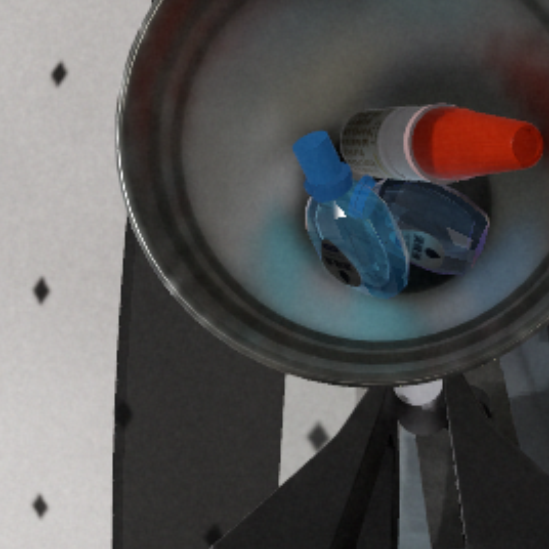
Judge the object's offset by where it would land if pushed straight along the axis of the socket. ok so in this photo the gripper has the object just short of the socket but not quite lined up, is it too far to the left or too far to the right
too far to the left

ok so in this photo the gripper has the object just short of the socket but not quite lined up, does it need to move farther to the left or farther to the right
farther to the right

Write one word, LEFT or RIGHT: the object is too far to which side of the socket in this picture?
LEFT

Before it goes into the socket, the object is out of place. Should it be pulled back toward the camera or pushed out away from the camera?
Pushed out

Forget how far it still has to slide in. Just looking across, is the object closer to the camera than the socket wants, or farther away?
closer
